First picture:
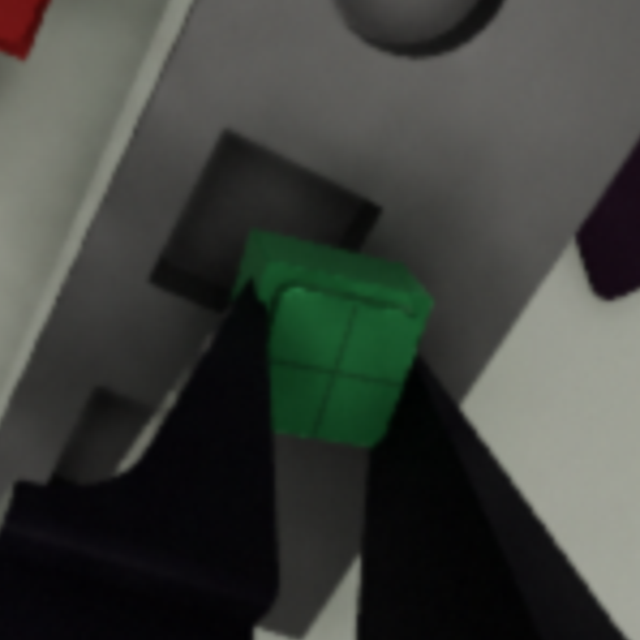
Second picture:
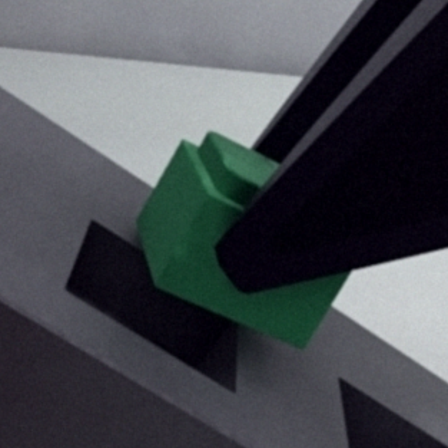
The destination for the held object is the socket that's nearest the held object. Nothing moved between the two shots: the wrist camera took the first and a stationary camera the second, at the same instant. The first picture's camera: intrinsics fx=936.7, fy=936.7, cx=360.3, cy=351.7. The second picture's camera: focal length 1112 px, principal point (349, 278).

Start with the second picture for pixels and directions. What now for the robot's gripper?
Swing the held object's tail end 6° to the right and 3° nearer to the camera, pivoting on its leading end. Roll it 11° clockwise, as seen from its tail end. Shift the held object 6.4 mm to the left and 15.2 mm nearer to the camera. Then push it straight in.
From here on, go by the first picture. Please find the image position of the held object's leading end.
(306, 321)
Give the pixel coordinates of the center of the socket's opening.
(265, 245)
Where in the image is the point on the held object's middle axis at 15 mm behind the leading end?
(323, 352)
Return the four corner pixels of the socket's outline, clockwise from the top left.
(224, 127), (384, 208), (301, 349), (146, 282)
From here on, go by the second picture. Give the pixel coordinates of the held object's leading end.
(217, 283)
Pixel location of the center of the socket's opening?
(159, 301)
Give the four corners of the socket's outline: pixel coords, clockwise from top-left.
(91, 218), (238, 312), (235, 394), (63, 289)
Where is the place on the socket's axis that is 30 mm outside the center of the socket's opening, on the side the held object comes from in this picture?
(256, 172)
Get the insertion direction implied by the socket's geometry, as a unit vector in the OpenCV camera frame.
[-0.60, 0.75, 0.26]
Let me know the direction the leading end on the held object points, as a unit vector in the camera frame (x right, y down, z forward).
[-0.52, 0.83, 0.23]
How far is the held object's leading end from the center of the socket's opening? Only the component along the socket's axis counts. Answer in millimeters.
3.9 mm
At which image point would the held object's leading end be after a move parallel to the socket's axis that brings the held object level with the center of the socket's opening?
(205, 298)
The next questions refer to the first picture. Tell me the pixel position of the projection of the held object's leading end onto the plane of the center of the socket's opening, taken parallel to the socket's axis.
(305, 312)
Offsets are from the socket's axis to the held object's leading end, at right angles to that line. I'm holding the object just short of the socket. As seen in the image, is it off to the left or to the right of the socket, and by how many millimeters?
To the right, 5.1 mm
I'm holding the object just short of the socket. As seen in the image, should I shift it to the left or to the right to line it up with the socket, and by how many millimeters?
To the left, 5.1 mm
